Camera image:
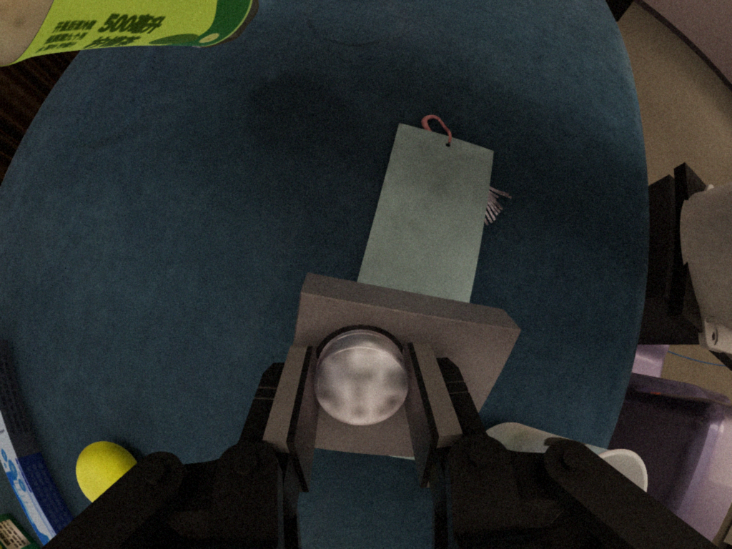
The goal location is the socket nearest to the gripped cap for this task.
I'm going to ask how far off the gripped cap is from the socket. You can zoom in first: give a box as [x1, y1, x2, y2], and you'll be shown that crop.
[260, 280, 420, 440]
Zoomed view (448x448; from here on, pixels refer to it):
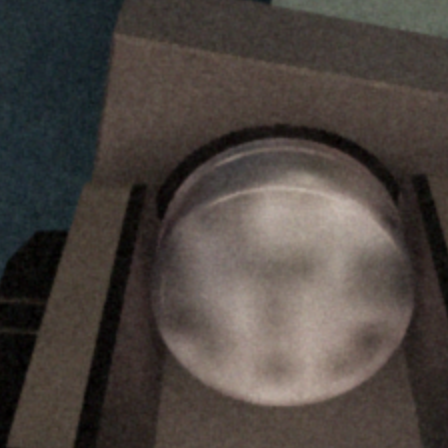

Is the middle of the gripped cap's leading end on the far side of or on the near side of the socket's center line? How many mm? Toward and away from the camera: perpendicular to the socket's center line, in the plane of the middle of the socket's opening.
Near side, 0.5 mm

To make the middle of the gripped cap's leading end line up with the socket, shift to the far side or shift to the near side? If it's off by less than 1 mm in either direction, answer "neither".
neither

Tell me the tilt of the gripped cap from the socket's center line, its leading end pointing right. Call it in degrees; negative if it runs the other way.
+1

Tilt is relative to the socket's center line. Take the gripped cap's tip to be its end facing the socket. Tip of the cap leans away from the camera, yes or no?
Yes

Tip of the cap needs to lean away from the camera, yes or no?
No

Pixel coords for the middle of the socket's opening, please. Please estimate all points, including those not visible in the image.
[279, 235]

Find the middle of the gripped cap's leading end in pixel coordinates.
[282, 253]

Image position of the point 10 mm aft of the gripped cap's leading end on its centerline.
[283, 293]

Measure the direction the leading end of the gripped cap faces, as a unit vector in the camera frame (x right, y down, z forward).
[-0.02, -0.12, 0.99]

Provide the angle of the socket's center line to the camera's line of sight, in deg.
37°

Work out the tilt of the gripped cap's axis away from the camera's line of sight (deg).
25°

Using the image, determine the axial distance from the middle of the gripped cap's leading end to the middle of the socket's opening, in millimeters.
4.0 mm

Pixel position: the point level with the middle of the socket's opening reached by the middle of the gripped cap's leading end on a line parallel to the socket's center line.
[280, 232]

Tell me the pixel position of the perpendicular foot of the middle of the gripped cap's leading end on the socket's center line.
[280, 257]
